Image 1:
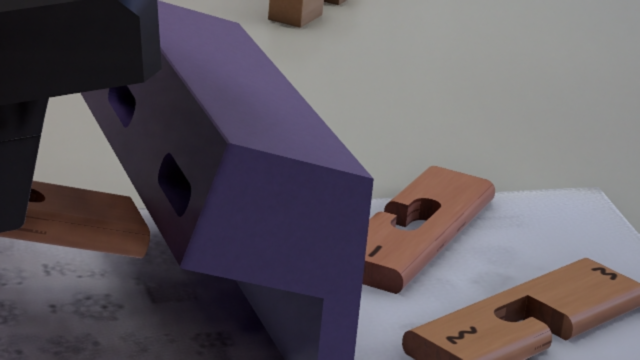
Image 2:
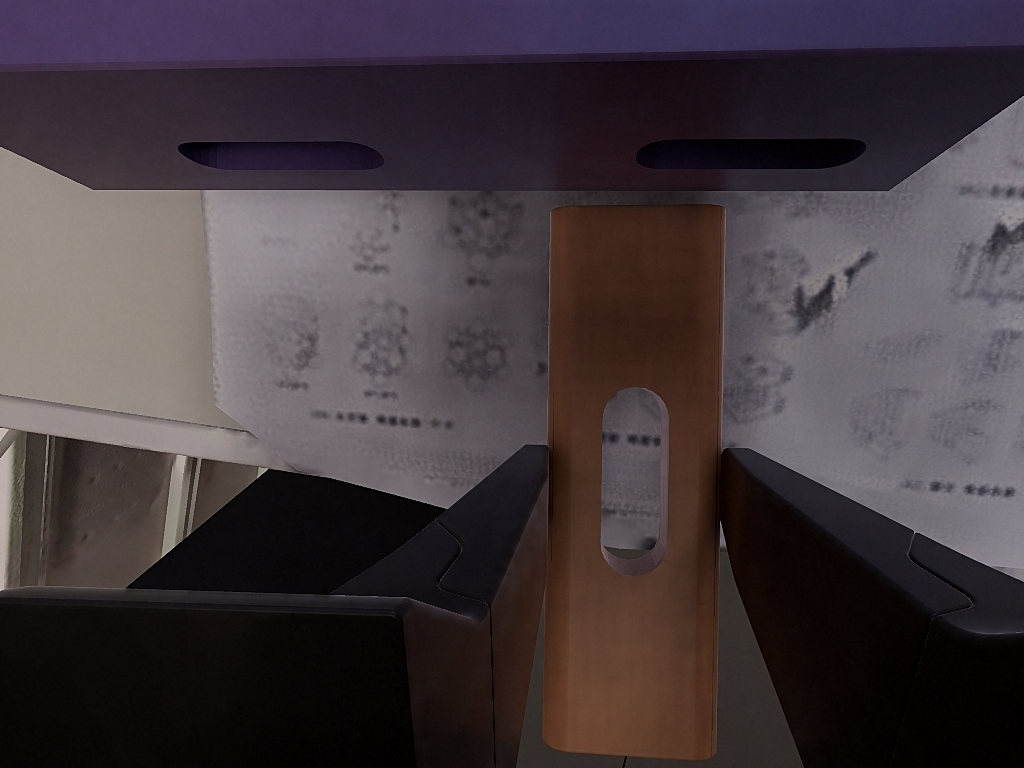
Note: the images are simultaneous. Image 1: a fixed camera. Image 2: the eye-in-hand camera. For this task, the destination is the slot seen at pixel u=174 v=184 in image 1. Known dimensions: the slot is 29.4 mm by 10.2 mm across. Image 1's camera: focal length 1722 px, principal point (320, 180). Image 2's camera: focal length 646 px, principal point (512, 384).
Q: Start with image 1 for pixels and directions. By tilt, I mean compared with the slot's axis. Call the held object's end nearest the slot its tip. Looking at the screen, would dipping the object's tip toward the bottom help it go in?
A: Yes
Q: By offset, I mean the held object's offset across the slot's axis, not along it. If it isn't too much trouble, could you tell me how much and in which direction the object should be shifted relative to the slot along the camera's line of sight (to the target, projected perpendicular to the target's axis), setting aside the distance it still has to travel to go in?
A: 19.2 mm toward the camera
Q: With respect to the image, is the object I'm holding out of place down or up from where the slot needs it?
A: down
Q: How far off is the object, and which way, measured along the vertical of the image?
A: 14.6 mm toward the bottom
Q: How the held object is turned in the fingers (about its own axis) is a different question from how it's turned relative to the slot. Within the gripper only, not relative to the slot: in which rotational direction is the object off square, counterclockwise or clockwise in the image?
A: Counterclockwise
